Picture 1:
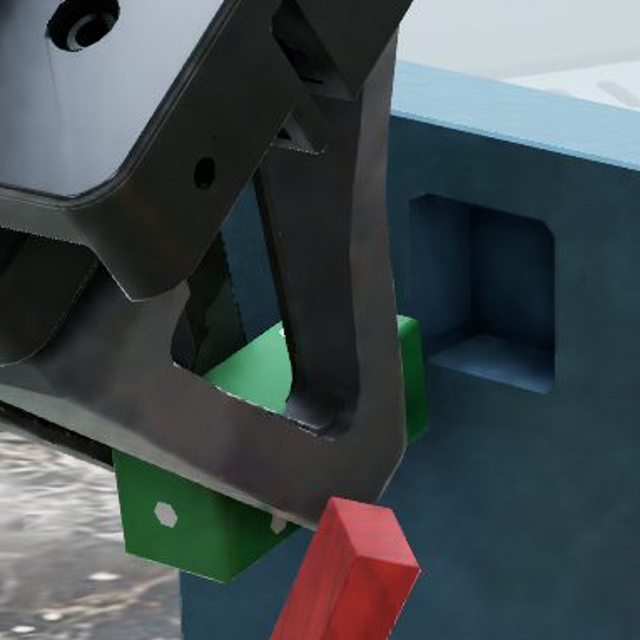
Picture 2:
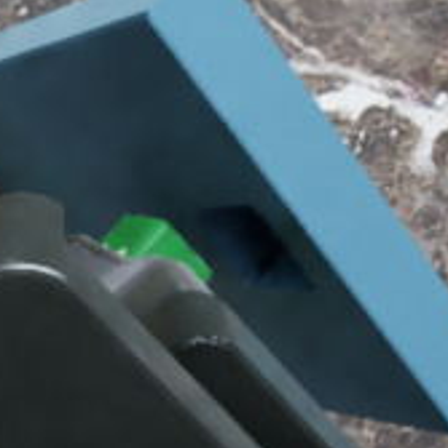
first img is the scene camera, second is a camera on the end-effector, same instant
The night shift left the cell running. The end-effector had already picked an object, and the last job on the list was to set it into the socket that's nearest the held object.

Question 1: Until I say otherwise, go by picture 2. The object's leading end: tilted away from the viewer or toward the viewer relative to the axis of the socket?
Toward
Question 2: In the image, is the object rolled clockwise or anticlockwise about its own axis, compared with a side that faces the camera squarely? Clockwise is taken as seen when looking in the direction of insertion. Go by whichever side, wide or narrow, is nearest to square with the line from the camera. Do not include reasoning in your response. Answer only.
Clockwise
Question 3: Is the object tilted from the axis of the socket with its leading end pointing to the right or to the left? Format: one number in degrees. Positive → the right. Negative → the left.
0
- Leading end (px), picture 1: (375, 360)
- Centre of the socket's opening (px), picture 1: (481, 292)
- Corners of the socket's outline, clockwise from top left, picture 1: (408, 188), (554, 223), (555, 397), (412, 358)
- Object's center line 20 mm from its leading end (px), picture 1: (262, 443)
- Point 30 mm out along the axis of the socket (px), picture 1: (297, 376)
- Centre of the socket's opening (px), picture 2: (251, 249)
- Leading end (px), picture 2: (170, 241)
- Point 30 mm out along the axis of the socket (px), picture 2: (141, 381)
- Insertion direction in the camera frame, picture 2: [0.60, -0.67, 0.43]
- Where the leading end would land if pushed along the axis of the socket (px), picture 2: (196, 212)
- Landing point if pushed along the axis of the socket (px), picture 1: (418, 341)
